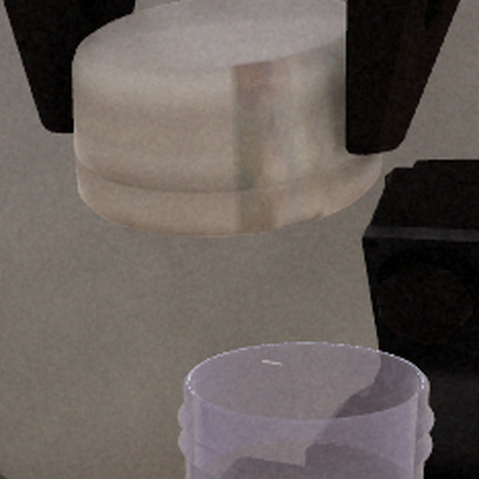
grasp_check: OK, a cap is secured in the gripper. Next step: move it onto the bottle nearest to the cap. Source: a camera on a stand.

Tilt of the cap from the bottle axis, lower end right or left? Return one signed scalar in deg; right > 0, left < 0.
1
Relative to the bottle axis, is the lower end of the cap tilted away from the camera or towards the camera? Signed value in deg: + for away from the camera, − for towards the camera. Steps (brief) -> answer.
If it were straight, the cap would be seen about 81° from end-on
It's seen about 68° from end-on
Its tail end leans 81 - 68 = 13° towards the camera, so its lower end points away from the camera
=> 13
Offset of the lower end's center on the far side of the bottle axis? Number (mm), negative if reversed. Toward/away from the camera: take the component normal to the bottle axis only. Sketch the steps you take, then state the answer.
Lower end at [226, 178], bottle at [303, 377]
Gap along the axis ≈ 28.6 mm
Pushed straight on, it lands at [228, 370]
Its miss has a component of 8.2 px away from the camera
Scale that way ≈ 2.22 px/mm
Offset = 8.2 / 2.22 = 3.7 mm
=> 3.7
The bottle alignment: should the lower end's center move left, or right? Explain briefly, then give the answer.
Lower end at [226, 178], bottle at [303, 377]
Gap along the axis ≈ 28.6 mm
Pushed straight on, it lands at [228, 370]
Its miss has a component of 74.9 px left
Scale that way ≈ 6.87 px/mm
Offset = 74.9 / 6.87 = 10.9 mm
=> Right
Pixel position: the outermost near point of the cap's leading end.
[221, 241]
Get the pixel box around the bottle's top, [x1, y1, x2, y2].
[182, 341, 428, 422]
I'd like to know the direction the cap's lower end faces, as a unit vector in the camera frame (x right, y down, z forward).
[0.13, 0.82, 0.56]
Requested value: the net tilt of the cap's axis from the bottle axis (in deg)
13
